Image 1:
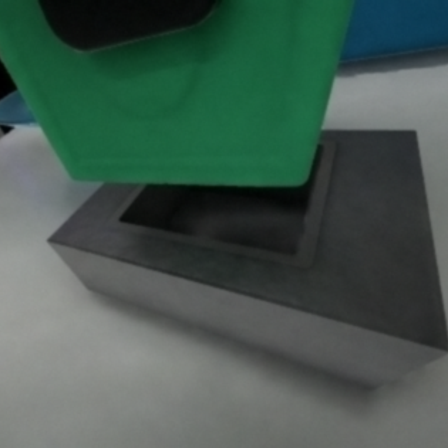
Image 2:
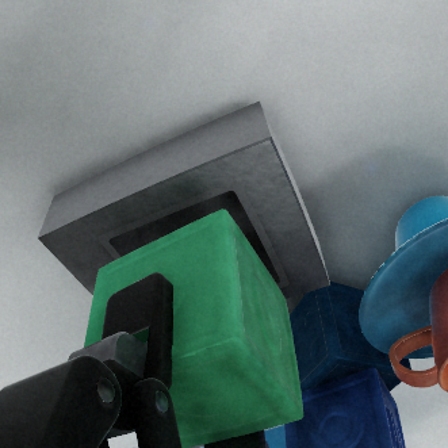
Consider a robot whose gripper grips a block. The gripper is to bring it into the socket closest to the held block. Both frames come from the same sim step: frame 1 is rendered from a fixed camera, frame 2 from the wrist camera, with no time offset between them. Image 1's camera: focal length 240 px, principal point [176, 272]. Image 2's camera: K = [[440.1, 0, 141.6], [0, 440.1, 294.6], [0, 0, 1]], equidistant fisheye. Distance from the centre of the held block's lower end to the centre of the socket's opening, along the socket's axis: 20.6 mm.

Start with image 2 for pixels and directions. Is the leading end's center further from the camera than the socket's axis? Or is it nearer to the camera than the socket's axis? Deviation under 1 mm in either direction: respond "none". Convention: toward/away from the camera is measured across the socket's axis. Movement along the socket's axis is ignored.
nearer
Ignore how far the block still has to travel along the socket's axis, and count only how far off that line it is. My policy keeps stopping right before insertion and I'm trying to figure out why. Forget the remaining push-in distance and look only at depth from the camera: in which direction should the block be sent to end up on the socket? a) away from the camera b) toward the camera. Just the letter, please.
a
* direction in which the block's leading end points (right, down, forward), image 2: [0.06, -0.74, 0.66]
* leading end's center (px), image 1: [202, 130]
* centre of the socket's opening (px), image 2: [198, 262]
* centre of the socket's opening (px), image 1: [224, 181]
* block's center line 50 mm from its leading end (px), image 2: [197, 399]
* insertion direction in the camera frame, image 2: [0.09, -0.75, 0.66]
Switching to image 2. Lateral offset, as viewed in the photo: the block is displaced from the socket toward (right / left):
Left
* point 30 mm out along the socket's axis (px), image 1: [221, 75]
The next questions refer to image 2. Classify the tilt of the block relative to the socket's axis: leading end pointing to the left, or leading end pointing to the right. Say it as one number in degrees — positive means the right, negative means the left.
-1
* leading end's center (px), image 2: [195, 282]
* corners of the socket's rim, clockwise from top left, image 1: [183, 140], [325, 143], [299, 256], [116, 220]
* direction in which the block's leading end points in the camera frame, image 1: [0.20, 0.62, 0.76]
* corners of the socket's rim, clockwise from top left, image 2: [106, 240], [233, 189], [281, 283], [170, 317]
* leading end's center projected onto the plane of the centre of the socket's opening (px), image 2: [195, 246]
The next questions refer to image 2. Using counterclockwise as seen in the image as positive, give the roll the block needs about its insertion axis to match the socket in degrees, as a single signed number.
-4
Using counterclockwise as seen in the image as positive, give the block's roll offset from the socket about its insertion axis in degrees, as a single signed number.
4
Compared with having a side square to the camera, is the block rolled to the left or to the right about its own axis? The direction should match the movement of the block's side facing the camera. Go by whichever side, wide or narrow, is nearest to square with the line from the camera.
left
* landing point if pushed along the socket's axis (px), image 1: [207, 194]
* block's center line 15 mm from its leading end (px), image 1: [194, 58]
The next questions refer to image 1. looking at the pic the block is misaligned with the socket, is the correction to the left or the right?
to the right
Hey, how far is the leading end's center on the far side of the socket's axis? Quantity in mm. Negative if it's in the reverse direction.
-6.8
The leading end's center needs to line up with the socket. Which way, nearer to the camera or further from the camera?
further
